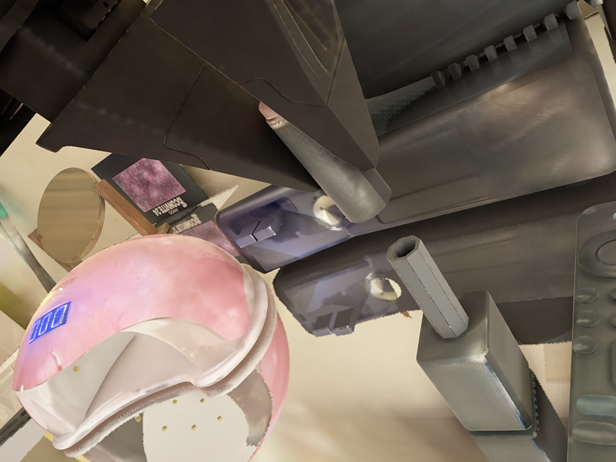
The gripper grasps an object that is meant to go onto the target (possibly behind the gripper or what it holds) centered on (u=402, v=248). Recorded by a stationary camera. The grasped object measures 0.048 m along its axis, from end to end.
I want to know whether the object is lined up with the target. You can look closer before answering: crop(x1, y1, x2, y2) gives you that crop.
crop(260, 70, 460, 270)
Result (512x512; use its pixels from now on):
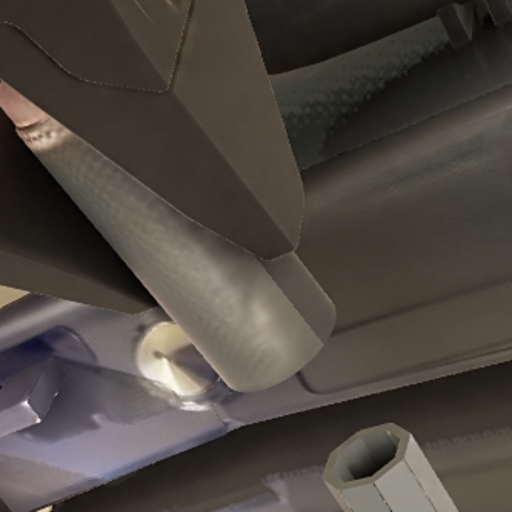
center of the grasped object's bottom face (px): (278, 342)
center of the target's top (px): (365, 455)
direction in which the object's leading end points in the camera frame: [0.61, 0.65, 0.46]
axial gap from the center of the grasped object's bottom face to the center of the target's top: 18 mm
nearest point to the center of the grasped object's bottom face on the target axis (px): (297, 349)
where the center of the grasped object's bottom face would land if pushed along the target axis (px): (345, 445)
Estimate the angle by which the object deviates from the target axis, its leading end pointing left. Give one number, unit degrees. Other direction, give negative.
-5
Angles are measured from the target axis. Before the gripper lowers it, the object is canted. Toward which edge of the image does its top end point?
Left
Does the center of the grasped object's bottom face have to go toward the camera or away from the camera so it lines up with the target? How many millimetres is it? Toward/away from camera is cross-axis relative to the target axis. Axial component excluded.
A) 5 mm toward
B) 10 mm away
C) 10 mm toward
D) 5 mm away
A
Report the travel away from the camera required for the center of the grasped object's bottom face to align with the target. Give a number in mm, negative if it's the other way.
-5
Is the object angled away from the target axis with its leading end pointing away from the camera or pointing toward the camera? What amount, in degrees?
away, 6°
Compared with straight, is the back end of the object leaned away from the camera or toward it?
Toward the camera
